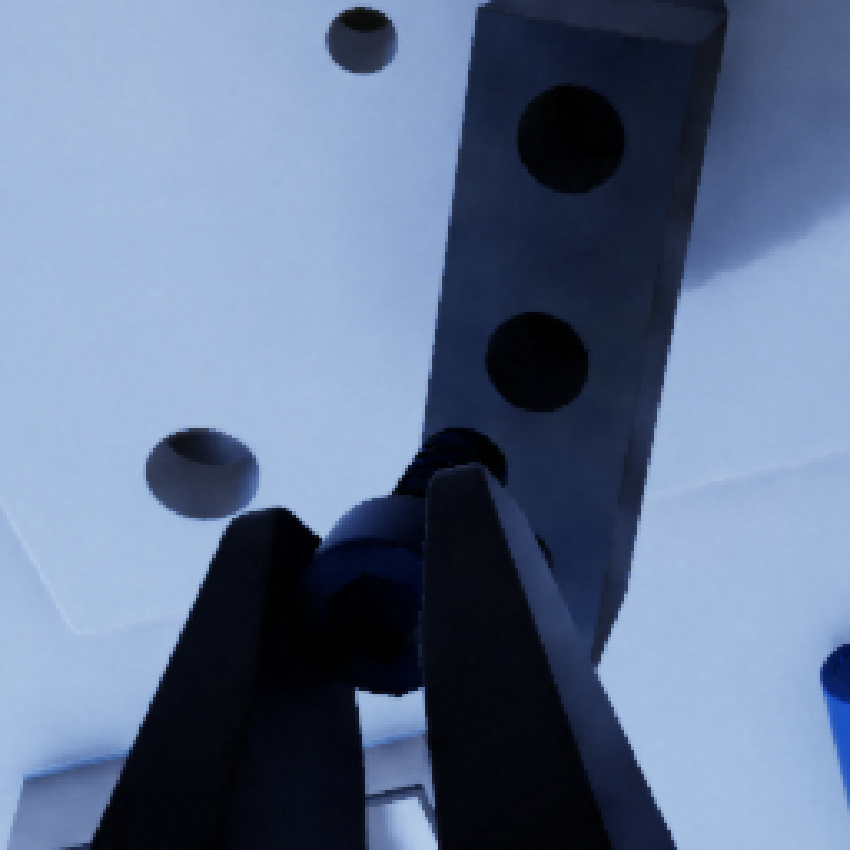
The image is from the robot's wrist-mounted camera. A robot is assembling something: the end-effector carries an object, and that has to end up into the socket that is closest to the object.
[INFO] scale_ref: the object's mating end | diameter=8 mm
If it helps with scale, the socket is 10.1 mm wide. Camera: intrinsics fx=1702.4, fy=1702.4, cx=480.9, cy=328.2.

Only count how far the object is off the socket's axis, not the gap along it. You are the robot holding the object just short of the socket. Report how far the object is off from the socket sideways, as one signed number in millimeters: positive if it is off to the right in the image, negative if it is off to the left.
-2.2 mm

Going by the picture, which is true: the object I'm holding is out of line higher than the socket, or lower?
lower

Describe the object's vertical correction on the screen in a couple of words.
Move it up

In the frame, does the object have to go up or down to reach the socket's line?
It has to go up in the frame.

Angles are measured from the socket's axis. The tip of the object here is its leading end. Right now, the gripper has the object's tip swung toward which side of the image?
Left
